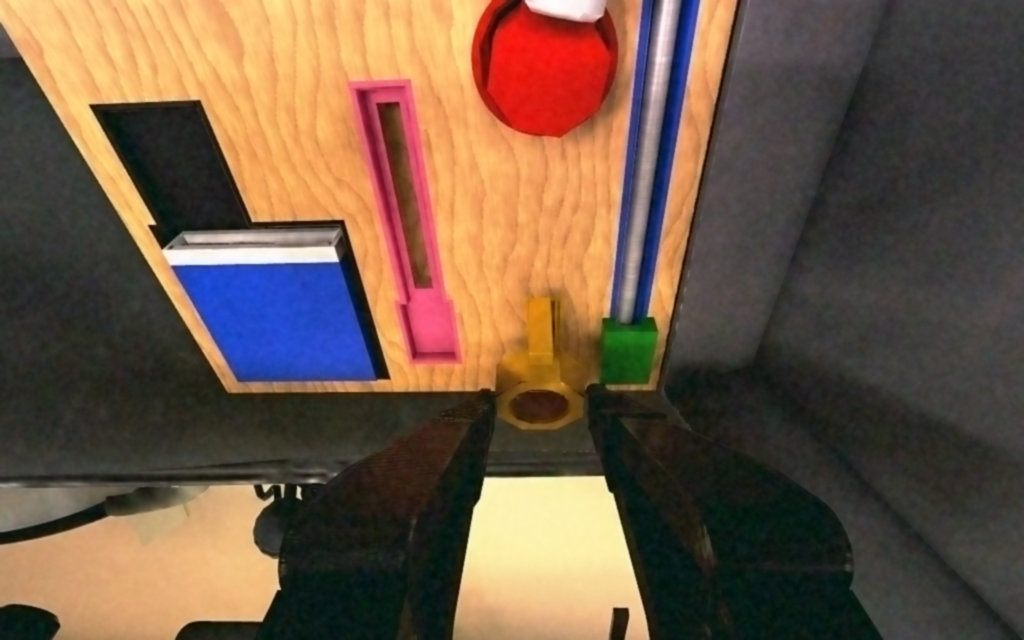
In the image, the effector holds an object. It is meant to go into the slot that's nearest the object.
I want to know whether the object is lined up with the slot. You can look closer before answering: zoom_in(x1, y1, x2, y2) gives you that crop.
zoom_in(360, 140, 680, 460)
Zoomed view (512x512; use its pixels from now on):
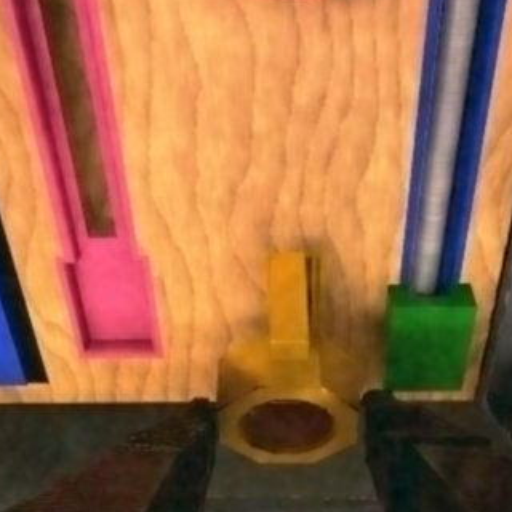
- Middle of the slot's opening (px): [296, 325]
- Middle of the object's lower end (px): [284, 312]
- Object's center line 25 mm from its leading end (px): [287, 414]
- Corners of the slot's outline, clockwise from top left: [273, 259], [318, 258], [315, 383], [276, 383]
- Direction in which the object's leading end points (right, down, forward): [0.02, -0.74, 0.67]
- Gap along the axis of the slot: 11 mm
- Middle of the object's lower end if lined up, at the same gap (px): [297, 360]
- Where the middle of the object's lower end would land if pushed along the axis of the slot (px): [284, 278]

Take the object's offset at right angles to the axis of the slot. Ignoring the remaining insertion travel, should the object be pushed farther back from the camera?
Yes.

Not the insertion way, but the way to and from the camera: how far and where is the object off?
14 mm too close to the camera

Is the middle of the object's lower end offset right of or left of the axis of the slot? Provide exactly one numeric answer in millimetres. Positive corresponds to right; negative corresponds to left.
-2

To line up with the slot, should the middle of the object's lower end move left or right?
Right

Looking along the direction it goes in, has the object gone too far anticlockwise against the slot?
No

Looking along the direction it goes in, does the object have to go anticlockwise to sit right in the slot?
Yes

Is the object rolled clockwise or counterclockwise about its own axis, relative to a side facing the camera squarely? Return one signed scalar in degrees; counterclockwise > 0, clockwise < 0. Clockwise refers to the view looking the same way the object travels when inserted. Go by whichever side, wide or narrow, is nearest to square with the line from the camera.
-2

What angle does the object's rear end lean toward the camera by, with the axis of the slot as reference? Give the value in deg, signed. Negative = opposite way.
-8

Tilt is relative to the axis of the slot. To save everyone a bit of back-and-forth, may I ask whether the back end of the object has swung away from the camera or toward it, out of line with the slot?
Away
